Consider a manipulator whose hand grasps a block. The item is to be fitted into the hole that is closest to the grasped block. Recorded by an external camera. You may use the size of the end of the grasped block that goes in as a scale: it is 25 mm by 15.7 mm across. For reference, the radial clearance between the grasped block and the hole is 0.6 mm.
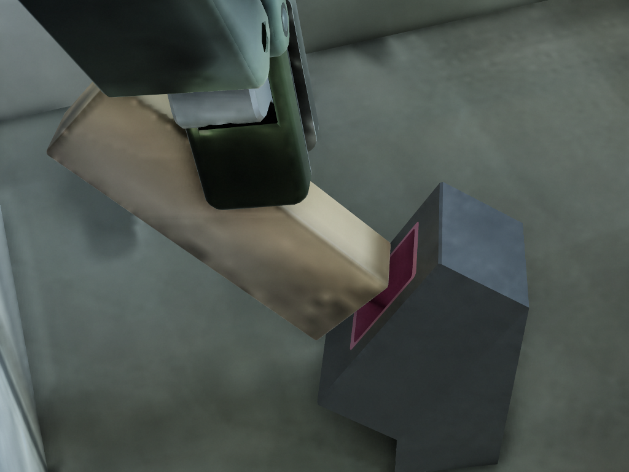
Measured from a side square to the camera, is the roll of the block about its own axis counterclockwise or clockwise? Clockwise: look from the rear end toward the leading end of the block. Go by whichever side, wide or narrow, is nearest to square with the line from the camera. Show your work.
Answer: Across its leading end, its midline runs from (319, 319) to (391, 264)
Square to the camera, that would run from (323, 336) to (385, 249)
So it's rolled about 35° clockwise
So: clockwise

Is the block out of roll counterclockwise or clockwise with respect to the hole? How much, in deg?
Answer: counterclockwise, 1°

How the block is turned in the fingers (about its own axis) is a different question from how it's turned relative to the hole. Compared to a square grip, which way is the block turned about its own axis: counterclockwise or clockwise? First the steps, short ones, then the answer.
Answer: Across its leading end, its midline runs from (319, 319) to (391, 264)
Square in the fingers, that would run from (319, 318) to (391, 265)
So it's rolled about 2° counterclockwise
So: counterclockwise

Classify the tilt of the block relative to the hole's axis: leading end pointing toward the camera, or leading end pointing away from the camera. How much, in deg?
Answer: away, 8°

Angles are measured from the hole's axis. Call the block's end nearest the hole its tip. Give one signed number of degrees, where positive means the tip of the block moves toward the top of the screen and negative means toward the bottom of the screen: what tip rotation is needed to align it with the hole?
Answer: 9

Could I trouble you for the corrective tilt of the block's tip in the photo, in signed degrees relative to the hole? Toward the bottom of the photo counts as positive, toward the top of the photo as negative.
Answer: -9°

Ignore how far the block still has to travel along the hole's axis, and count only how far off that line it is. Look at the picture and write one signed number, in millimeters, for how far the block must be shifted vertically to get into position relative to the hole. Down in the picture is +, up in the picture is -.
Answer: -4.4 mm

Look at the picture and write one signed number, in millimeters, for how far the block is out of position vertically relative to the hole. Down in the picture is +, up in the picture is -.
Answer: +4.4 mm
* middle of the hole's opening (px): (383, 286)
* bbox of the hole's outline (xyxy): [353, 227, 414, 344]
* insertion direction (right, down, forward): [0.87, 0.43, 0.24]
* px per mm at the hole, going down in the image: 4.2
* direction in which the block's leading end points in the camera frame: [0.75, 0.55, 0.37]
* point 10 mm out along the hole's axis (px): (347, 268)
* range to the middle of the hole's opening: 25.3 cm
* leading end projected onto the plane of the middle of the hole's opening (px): (379, 304)
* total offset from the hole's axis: 5.0 mm
